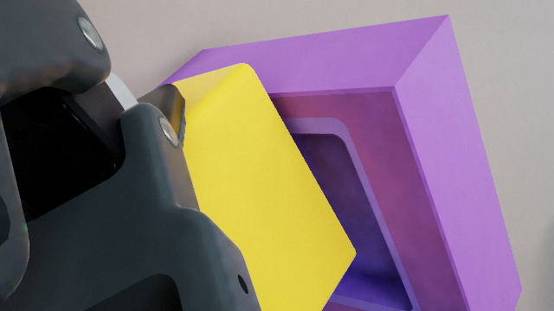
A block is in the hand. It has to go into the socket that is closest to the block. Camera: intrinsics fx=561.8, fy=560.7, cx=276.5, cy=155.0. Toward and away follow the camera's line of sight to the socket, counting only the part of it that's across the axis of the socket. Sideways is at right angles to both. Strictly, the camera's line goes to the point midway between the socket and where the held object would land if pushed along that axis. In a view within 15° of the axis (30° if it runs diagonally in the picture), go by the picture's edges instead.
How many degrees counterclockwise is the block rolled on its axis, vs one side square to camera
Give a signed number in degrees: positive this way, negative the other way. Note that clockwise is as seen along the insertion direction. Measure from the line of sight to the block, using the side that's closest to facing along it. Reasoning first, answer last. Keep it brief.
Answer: Across its leading end, its midline runs from [206, 71] to [316, 254]
Square to the camera, that would run from [177, 95] to [354, 245]
So it's rolled about 30° clockwise
Answer: -30

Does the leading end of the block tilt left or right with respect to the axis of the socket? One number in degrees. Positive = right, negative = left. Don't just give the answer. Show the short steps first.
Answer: Leading end at [266, 170]
20 mm back along its center line: [223, 221]
If it were straight, that would be at [221, 221]
The difference has a component of 1.0 px right
At about 4.04 px/mm, that's 1.0 / 4.04 = 0.2 mm
Its back end leans asin(0.2 / 20) = 1° that way, so its leading end points left
Answer: -1

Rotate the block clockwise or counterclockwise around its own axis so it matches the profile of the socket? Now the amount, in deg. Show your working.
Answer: Across its leading end, its midline runs from [206, 71] to [316, 254]
Matched to the socket, that would run from [215, 70] to [307, 253]
So it's rolled about 6° counterclockwise
Answer: 6 degrees clockwise

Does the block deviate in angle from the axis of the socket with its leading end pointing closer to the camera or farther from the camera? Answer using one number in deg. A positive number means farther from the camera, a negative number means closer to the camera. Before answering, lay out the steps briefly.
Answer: Leading end at [266, 170]
20 mm back along its center line: [223, 221]
If it were straight, that would be at [221, 221]
The difference has a component of 1.4 px closer to the camera
At about 1.88 px/mm, that's 1.4 / 1.88 = 0.7 mm
Its back end leans asin(0.7 / 20) = 2° that way, so its leading end points farther from the camera
Answer: 2

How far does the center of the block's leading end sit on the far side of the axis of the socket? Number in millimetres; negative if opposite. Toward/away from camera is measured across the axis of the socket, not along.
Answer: -5.7

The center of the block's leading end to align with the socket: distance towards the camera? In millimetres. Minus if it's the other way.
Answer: -5.7

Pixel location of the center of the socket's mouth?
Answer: [331, 225]

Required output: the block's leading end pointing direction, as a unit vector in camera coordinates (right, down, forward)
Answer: [0.51, -0.60, 0.61]

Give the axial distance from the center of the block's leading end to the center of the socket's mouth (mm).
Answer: 2.8

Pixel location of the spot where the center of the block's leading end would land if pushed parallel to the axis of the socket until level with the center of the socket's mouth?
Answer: [271, 164]
